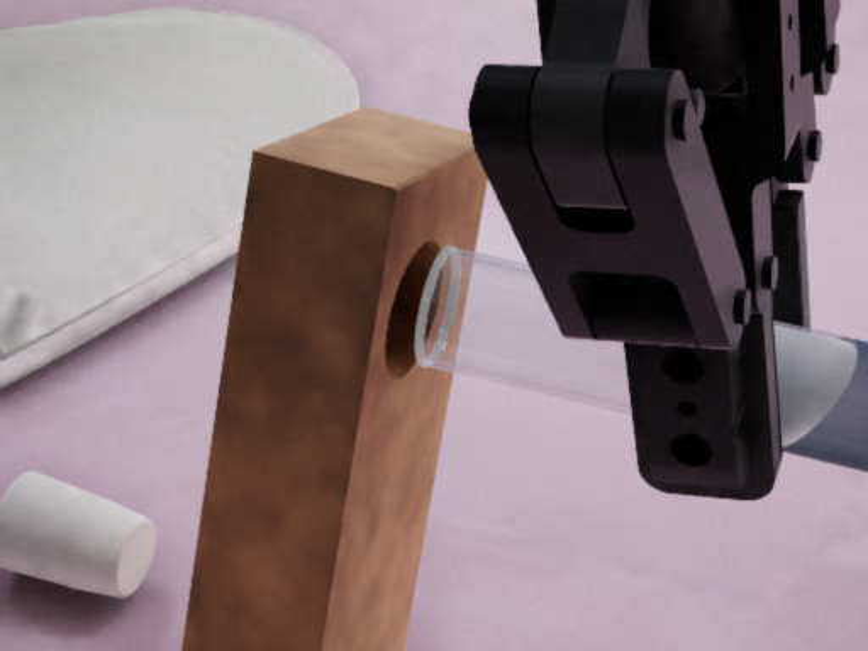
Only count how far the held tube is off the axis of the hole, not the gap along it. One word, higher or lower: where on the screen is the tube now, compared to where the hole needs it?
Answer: higher
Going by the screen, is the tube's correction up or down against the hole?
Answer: The correction is down on the screen.
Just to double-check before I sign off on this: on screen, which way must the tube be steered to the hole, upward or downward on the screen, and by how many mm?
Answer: Downward, 1.7 mm
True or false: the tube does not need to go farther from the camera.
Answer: True
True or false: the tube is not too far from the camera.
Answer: False
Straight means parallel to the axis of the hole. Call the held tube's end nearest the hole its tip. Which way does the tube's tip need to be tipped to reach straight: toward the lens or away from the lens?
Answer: Away from the lens, by 5°.
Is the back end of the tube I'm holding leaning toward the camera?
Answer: No.
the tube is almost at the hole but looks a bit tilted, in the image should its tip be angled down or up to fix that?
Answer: its tip should be angled up.
